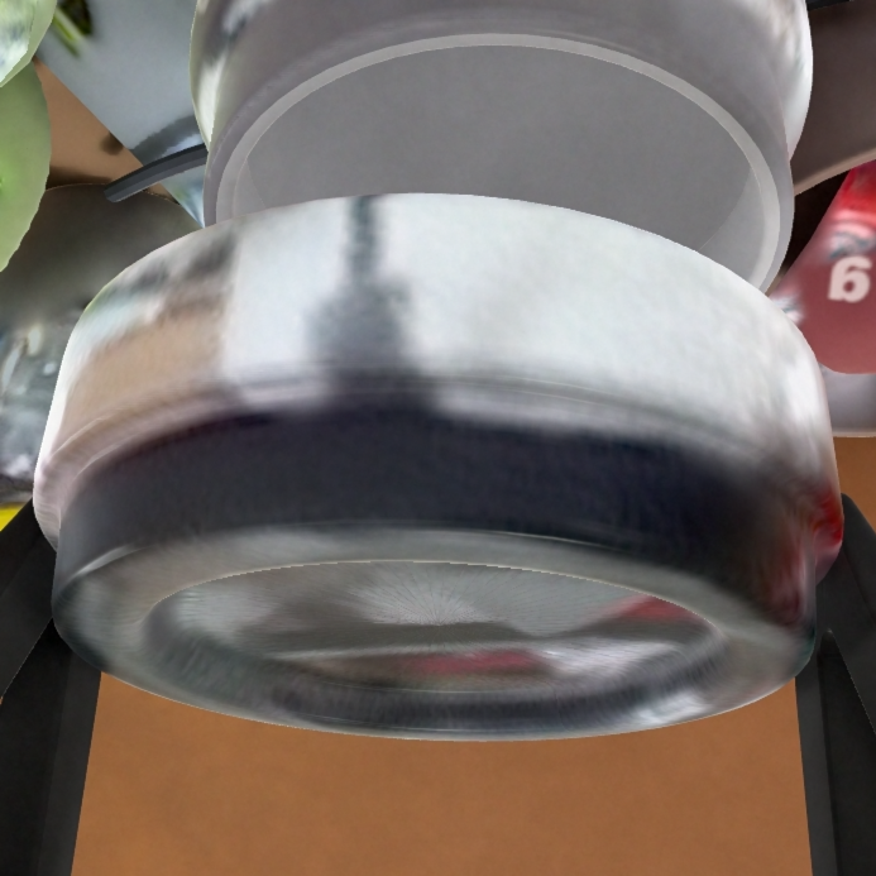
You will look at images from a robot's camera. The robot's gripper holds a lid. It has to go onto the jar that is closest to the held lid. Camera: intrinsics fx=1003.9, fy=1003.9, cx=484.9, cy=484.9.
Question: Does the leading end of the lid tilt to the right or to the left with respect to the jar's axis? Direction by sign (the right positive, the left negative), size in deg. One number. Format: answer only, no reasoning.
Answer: 0.5
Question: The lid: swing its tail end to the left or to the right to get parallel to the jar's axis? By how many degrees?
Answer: Right, 0.5 degrees
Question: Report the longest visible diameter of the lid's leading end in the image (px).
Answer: 757 px
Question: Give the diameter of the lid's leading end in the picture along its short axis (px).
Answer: 378 px
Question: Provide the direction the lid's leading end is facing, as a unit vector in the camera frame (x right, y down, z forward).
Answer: [0.03, -0.90, 0.43]
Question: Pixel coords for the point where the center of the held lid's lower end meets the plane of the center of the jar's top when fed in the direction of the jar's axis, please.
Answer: [456, 216]
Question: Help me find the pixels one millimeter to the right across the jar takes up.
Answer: 7.1
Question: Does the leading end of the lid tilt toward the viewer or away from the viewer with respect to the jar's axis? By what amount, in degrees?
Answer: Away, 0.2 degrees
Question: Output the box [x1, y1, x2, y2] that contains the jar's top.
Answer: [207, 17, 796, 405]
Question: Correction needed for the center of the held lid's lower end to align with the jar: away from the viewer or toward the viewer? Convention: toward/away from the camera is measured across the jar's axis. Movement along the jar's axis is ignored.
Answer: Away
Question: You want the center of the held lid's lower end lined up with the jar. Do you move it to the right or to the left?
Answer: Right
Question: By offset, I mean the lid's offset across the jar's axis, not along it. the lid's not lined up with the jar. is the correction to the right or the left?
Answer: to the right
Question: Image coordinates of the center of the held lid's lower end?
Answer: [448, 438]
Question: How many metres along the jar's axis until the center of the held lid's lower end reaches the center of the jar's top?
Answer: 0.033 m
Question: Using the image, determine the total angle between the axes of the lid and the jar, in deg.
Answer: 0.5 degrees
